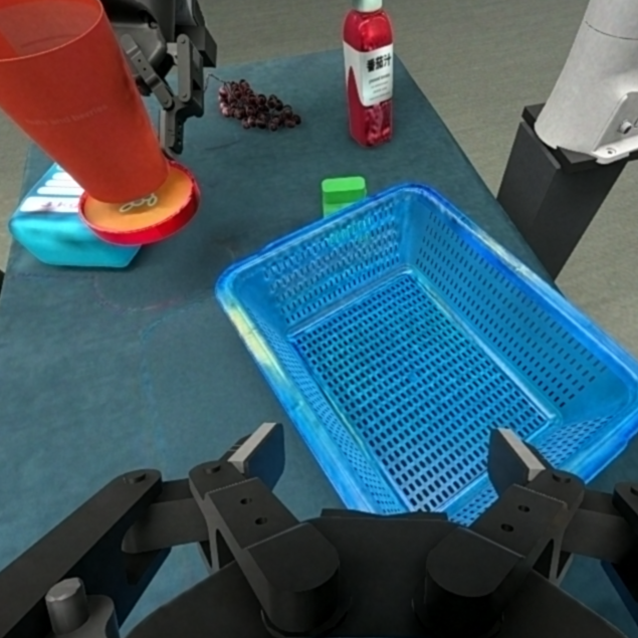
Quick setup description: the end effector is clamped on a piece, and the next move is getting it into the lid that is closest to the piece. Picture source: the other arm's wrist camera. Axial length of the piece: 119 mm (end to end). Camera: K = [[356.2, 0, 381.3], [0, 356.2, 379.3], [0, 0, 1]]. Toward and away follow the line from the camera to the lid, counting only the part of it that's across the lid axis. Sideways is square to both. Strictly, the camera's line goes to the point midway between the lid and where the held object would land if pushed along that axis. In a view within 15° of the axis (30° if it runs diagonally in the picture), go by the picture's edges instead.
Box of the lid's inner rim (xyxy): [80, 160, 190, 231]

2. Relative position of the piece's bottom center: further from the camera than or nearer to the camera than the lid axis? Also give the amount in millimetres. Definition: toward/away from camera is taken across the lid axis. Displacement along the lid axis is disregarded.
13.2 mm further

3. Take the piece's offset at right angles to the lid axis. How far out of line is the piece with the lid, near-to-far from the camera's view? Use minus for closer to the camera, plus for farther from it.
+13.2 mm
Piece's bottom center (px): (128, 176)
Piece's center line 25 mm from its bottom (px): (111, 151)
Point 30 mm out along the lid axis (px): (117, 164)
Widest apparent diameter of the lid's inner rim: 114 px
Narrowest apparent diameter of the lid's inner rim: 65 px
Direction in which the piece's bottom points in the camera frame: [-0.01, 0.42, 0.91]
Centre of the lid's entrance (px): (137, 193)
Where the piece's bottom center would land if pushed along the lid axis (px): (134, 185)

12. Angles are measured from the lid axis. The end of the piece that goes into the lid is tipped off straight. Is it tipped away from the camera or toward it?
away

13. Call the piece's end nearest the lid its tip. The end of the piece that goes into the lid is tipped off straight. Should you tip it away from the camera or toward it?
toward
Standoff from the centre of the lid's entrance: 10.7 mm
